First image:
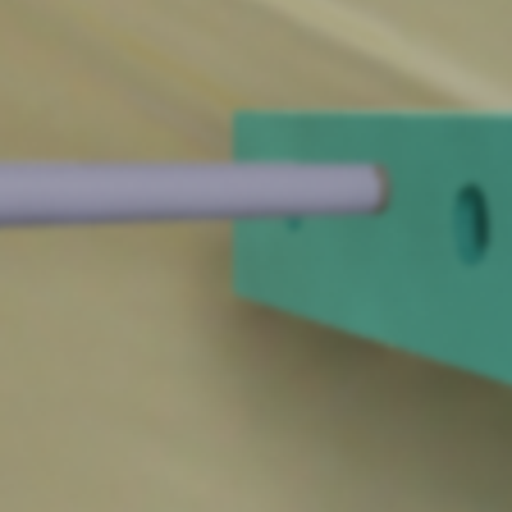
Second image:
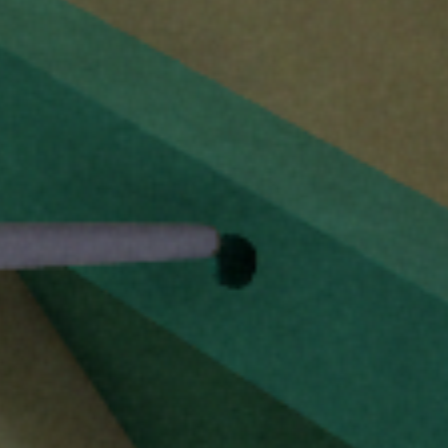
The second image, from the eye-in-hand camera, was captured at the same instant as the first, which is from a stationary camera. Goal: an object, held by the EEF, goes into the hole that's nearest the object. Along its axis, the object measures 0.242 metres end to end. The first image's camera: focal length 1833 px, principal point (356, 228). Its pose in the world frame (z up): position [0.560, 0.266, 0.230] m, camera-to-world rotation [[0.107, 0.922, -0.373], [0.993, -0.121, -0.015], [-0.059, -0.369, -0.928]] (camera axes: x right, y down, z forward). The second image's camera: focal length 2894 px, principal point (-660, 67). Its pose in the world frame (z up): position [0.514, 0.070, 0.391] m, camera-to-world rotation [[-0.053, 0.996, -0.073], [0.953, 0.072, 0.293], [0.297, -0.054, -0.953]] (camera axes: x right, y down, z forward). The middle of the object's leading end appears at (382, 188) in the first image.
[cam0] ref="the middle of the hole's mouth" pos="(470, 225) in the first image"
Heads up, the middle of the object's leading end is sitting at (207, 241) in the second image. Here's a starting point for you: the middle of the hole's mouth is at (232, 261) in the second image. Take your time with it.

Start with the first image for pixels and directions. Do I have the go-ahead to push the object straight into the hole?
No. Move the object 0.3 cm down in the image. Then guide it straight in.
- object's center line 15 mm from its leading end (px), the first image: (197, 191)
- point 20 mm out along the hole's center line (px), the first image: (230, 231)
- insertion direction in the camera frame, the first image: [0.93, -0.02, 0.36]
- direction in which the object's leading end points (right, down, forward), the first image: [0.93, -0.02, 0.37]
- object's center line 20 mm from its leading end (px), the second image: (105, 243)
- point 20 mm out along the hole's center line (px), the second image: (132, 264)
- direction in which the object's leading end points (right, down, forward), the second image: [0.76, 0.03, 0.64]
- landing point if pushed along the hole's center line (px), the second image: (244, 240)
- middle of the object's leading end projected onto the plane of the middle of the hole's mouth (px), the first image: (472, 187)
